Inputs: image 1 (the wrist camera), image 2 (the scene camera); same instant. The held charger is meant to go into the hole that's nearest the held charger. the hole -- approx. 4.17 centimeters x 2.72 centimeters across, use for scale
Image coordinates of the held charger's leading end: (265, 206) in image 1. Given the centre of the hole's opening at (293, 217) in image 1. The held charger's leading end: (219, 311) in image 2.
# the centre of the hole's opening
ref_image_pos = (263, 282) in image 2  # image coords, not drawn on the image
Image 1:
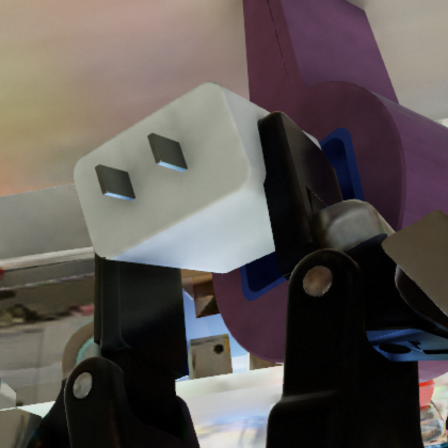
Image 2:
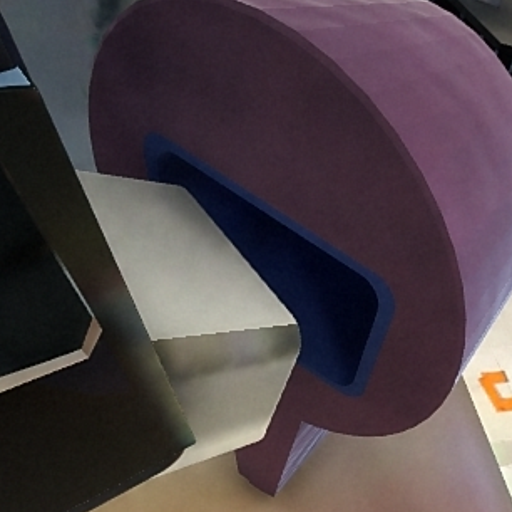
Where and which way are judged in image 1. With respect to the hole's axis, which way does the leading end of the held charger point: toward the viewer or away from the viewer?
Away
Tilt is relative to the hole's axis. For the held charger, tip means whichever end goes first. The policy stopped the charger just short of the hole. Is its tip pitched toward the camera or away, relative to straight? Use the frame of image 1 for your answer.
Its tip is pitched away from the camera.
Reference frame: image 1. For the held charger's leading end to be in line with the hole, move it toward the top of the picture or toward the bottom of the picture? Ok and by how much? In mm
Down, 0.4 mm
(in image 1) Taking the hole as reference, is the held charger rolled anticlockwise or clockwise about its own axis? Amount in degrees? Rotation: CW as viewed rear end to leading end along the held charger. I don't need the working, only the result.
Anticlockwise, 0.9°
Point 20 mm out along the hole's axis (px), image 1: (230, 197)
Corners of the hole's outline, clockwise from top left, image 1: (239, 211), (341, 131), (361, 226), (249, 299)
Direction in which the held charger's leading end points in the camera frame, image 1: [0.50, 0.12, 0.86]
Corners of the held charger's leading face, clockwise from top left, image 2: (177, 176), (314, 330), (263, 448), (156, 298)
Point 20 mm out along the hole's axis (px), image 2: (162, 350)
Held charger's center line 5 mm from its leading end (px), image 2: (186, 313)
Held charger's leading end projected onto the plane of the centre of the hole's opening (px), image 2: (262, 283)
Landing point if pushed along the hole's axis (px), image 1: (294, 216)
